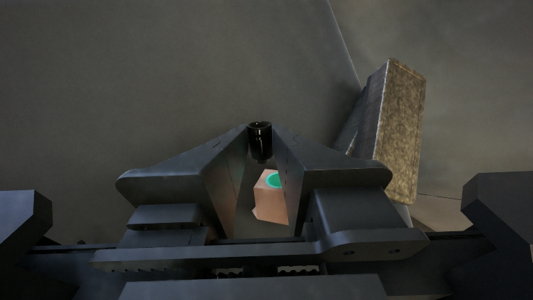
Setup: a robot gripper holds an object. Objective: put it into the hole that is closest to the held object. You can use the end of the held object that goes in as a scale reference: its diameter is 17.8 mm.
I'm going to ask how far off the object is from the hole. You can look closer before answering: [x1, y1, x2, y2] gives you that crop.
[210, 100, 310, 200]
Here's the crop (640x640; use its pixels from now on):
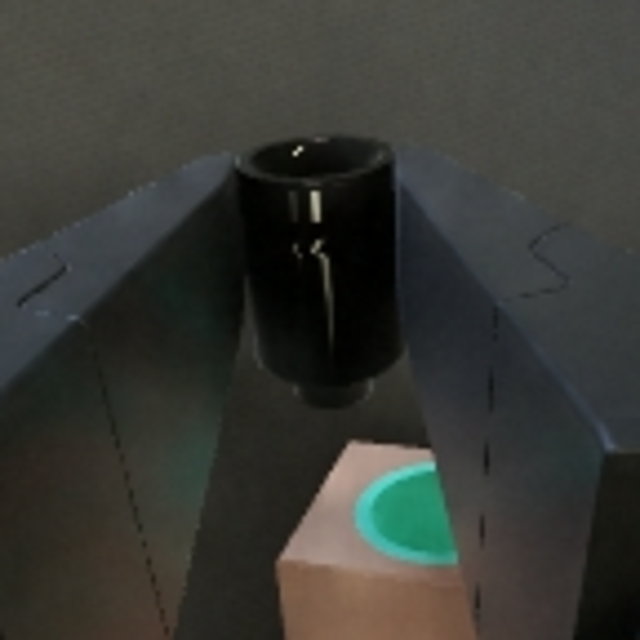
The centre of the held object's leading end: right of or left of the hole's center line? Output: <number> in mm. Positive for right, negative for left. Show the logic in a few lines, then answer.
Leading end at [334, 392], hole at [443, 509]
Gap along the axis ≈ 16.8 mm
Pushed straight in, it lands at [344, 509]
Its miss has a component of 98.3 px left
Scale that way ≈ 7.91 px/mm
Offset = 98.3 / 7.91 = 12.4 mm
=> -12.4
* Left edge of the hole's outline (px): [370, 514]
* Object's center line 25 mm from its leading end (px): [318, 194]
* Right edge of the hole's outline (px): [516, 504]
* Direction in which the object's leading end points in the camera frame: [0.06, 0.90, 0.42]
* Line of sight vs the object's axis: 61 degrees
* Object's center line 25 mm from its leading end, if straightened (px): [317, 193]
